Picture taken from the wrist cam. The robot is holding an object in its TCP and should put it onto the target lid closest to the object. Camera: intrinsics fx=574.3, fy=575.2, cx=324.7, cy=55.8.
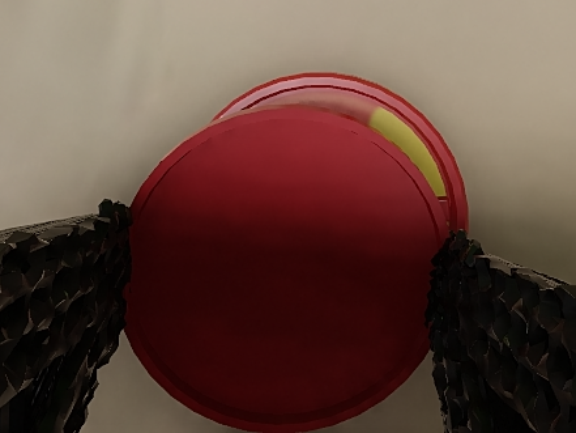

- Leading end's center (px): [286, 262]
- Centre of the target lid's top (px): [319, 221]
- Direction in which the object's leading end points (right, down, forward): [-0.07, -0.10, 0.99]
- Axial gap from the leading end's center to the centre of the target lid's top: 8 mm
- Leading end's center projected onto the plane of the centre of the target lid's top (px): [292, 243]
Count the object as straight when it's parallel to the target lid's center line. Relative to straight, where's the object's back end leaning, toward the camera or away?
It's leaning away from the camera.
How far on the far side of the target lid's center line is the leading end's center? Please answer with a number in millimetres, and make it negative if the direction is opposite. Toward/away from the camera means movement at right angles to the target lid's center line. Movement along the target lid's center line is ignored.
5
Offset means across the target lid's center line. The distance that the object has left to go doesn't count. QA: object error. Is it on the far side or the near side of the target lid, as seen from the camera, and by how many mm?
Far side, 5 mm
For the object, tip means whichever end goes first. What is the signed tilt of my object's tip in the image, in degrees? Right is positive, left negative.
-8.0°
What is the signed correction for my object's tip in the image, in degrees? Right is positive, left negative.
8.0°
